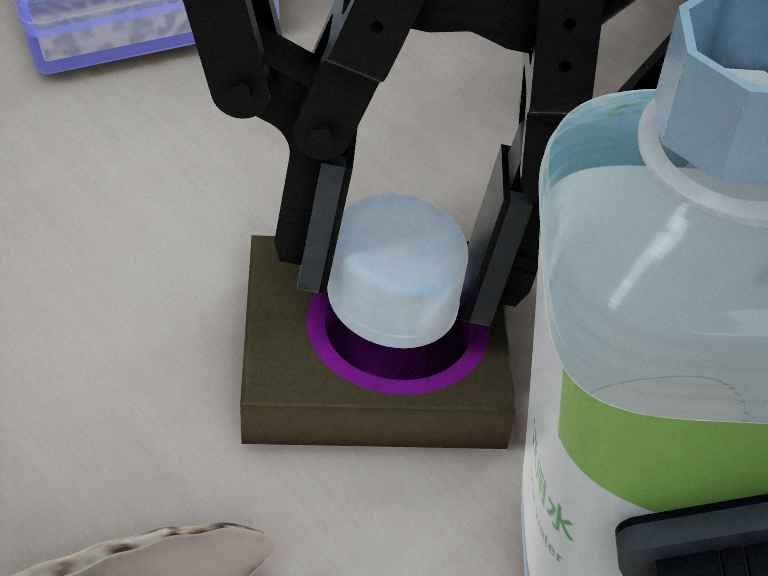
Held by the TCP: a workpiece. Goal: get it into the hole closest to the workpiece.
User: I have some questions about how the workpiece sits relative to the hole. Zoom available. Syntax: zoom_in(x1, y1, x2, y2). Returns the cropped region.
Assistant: zoom_in(250, 160, 570, 480)
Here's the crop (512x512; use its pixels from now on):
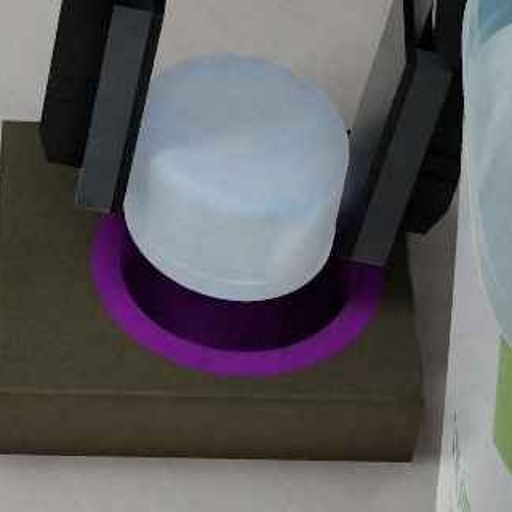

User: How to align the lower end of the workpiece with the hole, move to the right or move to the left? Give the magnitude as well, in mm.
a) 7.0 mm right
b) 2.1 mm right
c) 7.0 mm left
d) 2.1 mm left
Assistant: b

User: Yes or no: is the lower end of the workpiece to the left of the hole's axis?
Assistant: Yes

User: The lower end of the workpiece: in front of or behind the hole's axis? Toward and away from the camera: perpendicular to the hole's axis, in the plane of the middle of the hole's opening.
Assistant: Behind

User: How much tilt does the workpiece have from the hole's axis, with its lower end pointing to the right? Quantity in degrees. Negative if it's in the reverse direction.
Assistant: -7.9

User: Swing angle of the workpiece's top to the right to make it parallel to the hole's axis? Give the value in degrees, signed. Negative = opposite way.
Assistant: -7.9

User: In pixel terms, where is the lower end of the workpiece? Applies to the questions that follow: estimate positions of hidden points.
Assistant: (228, 217)

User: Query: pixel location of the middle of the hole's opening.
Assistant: (238, 259)

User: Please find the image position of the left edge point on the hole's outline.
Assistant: (120, 247)

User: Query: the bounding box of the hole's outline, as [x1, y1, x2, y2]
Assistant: [119, 174, 355, 351]

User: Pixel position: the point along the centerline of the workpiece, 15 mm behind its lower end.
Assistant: (249, 151)

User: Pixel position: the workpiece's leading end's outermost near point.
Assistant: (219, 300)

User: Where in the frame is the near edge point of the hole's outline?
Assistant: (228, 353)

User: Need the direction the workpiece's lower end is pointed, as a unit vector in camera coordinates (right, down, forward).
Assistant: [-0.20, 0.64, 0.74]

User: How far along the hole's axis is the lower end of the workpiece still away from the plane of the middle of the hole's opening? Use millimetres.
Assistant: 5.3 mm

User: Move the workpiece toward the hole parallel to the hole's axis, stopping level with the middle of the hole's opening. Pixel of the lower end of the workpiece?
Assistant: (226, 240)

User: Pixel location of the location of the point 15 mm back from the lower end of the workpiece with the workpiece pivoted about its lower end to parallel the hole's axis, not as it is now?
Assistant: (235, 149)
